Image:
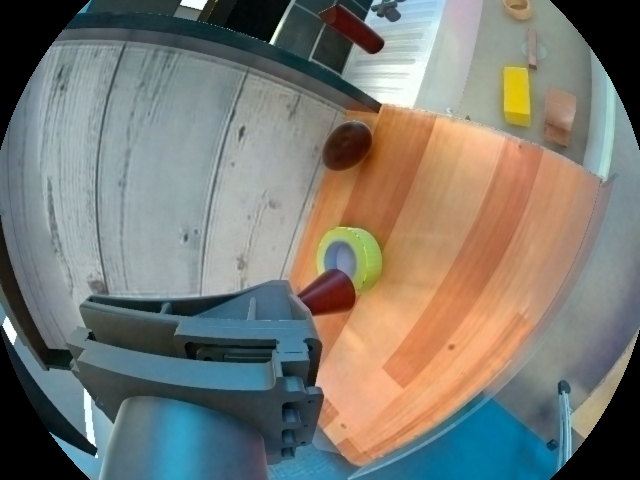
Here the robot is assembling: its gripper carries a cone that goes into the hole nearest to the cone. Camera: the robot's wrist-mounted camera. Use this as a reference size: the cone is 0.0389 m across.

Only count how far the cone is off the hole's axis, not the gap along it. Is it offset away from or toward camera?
Toward
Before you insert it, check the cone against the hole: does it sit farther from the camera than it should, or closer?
Closer
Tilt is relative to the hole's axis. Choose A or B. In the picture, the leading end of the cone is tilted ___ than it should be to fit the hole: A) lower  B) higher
B
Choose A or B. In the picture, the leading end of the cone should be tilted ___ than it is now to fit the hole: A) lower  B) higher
A
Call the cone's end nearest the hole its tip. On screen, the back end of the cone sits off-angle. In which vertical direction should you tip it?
Up
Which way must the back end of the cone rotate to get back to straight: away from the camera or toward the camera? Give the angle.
Away from the camera, 3.2°
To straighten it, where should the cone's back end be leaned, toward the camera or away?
It should be leaned away from the camera.
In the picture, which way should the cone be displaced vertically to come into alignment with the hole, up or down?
Up
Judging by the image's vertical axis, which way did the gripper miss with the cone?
Down
